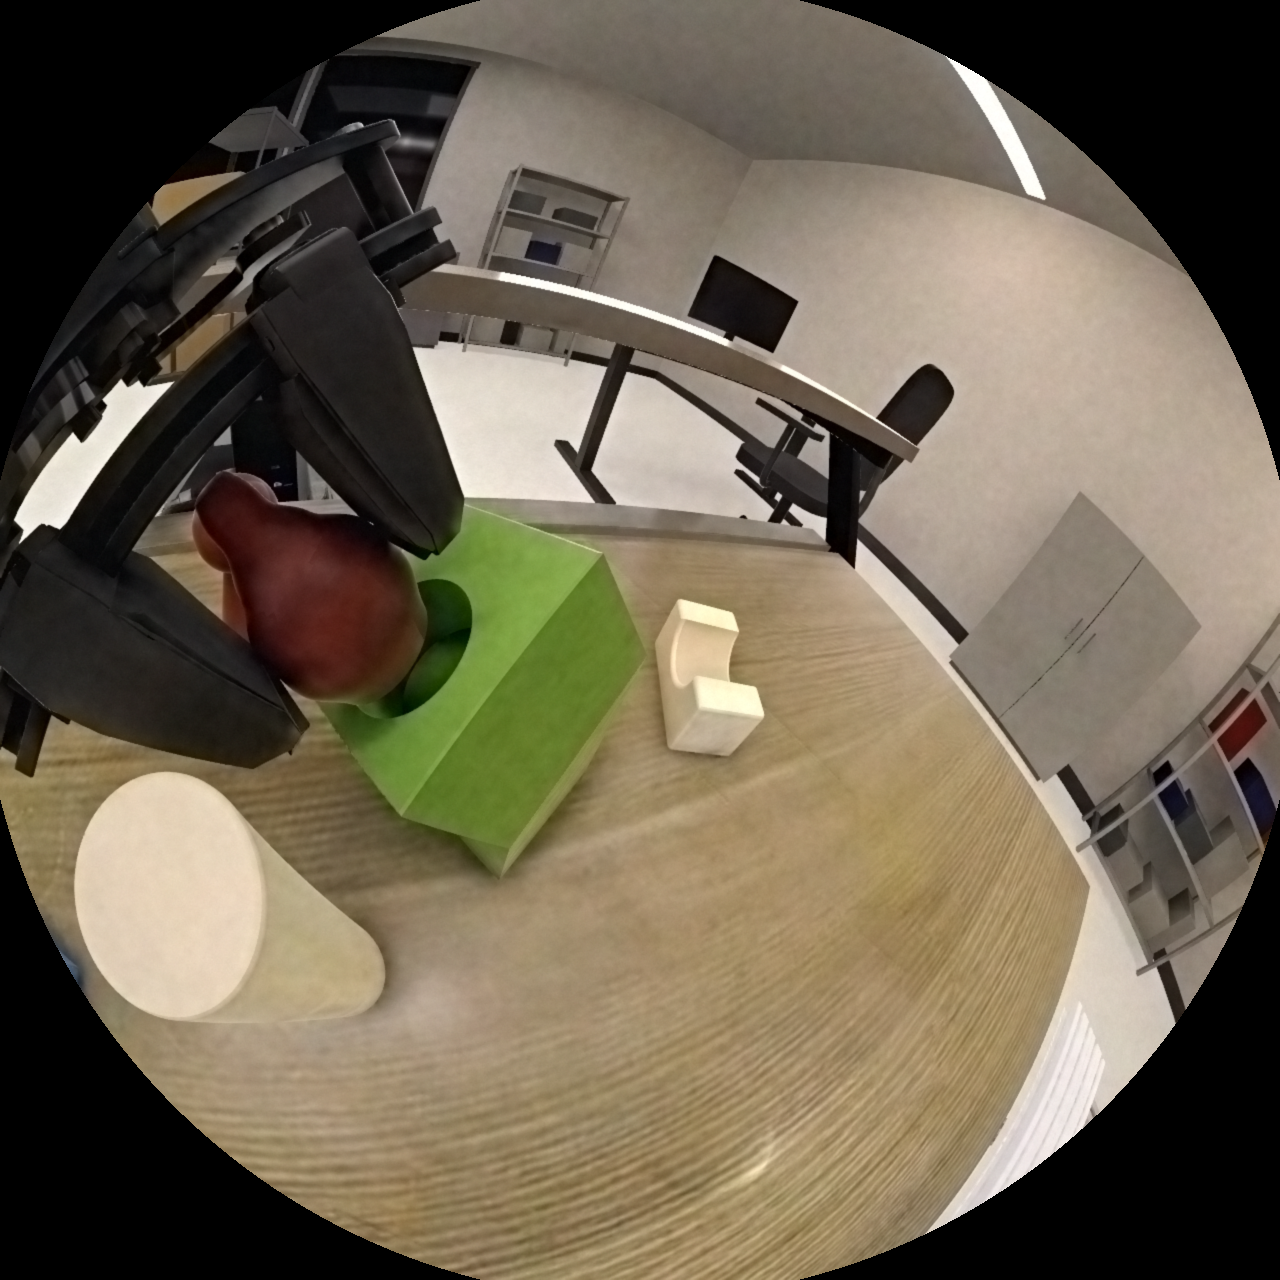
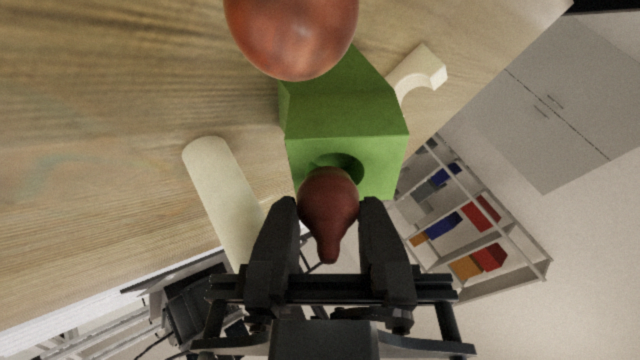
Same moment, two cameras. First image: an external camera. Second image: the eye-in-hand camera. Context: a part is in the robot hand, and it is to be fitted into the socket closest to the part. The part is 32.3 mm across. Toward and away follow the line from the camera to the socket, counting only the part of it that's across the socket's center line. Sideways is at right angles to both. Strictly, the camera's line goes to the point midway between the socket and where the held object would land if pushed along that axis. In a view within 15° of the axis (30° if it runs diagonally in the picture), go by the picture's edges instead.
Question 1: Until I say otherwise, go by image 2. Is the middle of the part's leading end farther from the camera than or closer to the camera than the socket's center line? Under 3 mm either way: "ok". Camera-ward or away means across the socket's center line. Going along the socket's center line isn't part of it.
ok
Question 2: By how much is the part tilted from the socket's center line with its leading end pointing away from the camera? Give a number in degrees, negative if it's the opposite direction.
1
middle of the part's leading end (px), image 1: x=377, y=646
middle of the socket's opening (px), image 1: x=405, y=643
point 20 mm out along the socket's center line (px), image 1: x=342, y=586
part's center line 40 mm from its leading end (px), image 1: x=228, y=508
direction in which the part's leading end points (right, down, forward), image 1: [0.24, 0.51, 0.83]
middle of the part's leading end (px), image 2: x=327, y=182
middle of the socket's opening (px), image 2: x=334, y=174
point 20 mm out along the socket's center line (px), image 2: x=335, y=203
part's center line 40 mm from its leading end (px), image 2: x=328, y=251
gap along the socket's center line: 5 mm
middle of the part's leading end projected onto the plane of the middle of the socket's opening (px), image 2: x=327, y=174
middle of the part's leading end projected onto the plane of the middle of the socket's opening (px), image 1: x=393, y=659
